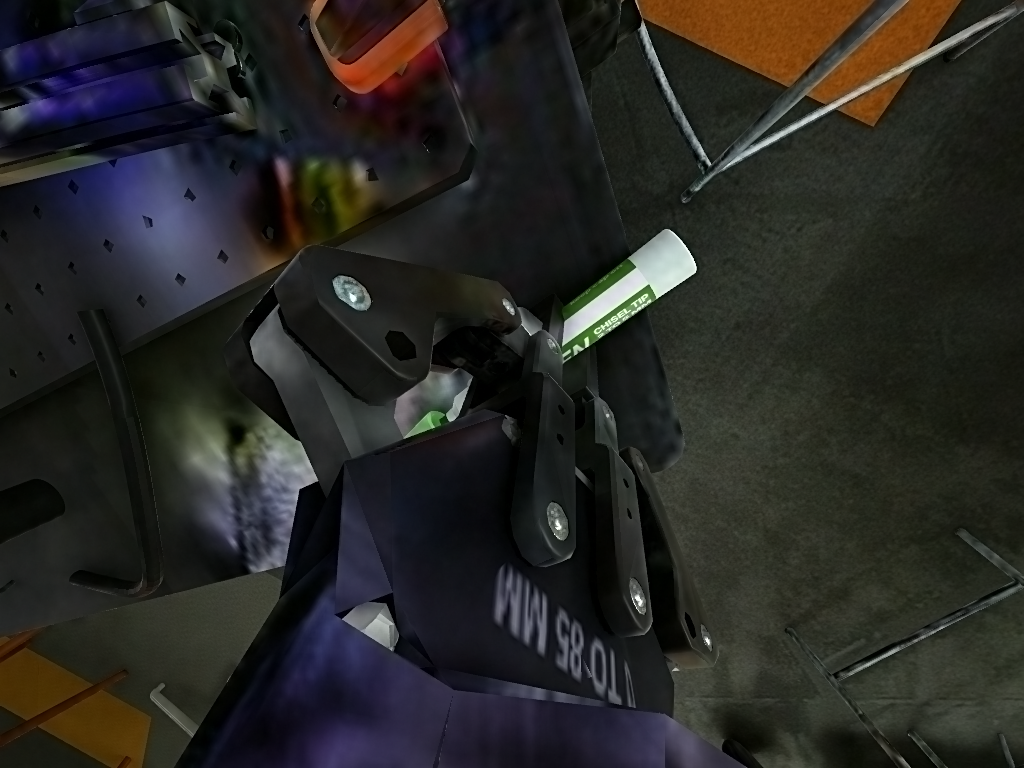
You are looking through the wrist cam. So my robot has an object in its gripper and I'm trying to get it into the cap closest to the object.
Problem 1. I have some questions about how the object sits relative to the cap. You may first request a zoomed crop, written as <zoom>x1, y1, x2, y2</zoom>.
<zoom>410, 380, 510, 480</zoom>
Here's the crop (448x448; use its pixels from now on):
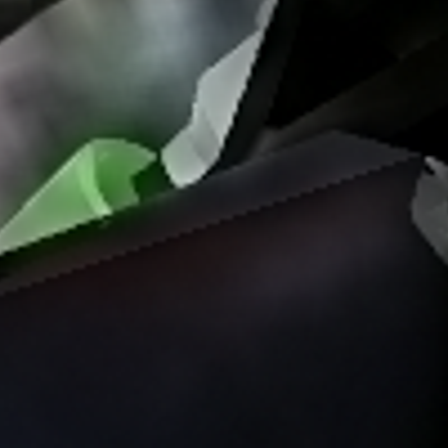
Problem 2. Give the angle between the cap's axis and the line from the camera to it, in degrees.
60°
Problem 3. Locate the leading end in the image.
(147, 195)
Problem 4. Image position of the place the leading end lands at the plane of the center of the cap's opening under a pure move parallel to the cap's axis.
(127, 216)
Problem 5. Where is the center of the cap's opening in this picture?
(149, 201)
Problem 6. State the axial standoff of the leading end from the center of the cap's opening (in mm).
3.3 mm
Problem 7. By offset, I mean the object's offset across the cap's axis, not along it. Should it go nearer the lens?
No
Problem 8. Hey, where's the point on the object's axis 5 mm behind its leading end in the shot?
(185, 167)
